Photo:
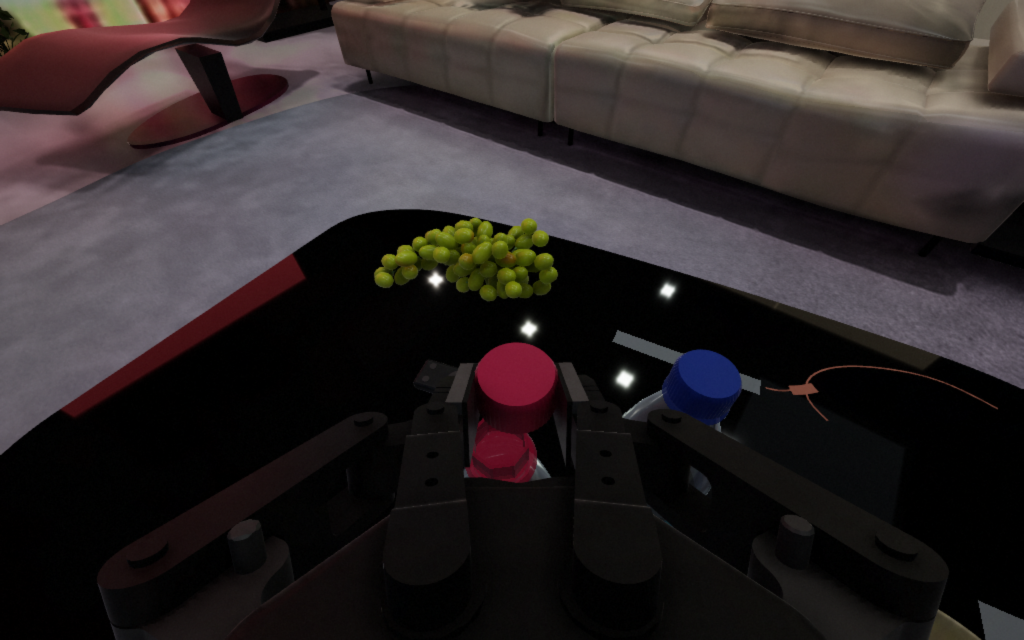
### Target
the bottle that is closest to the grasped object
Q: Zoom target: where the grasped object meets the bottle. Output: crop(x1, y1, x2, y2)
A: crop(420, 310, 600, 490)
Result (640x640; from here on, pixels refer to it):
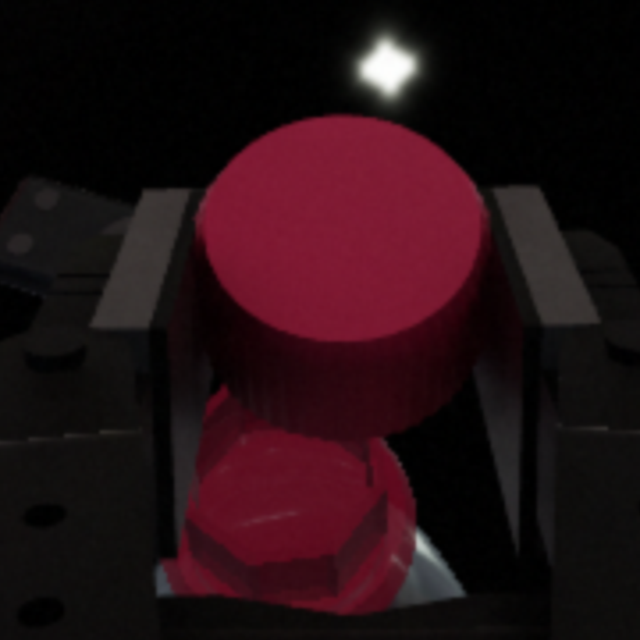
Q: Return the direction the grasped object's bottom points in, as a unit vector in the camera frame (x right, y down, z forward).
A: [0.01, 0.69, 0.73]
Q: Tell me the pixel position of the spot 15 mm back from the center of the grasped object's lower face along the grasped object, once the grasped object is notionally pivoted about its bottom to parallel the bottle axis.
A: (340, 229)
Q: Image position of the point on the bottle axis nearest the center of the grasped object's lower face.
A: (270, 361)
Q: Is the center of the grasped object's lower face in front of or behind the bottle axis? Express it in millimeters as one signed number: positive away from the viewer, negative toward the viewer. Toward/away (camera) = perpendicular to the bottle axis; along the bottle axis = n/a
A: 5.5
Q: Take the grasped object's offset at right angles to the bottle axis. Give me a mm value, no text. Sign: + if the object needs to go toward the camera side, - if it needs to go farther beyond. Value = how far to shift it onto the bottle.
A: 5.5
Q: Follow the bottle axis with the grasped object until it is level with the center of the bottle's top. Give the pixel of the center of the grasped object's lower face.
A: (345, 412)
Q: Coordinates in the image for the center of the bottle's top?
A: (280, 460)
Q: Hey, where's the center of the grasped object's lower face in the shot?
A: (342, 310)
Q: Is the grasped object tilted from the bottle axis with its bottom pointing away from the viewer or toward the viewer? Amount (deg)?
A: Toward, 1°
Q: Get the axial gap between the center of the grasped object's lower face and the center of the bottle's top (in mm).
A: 22.7 mm
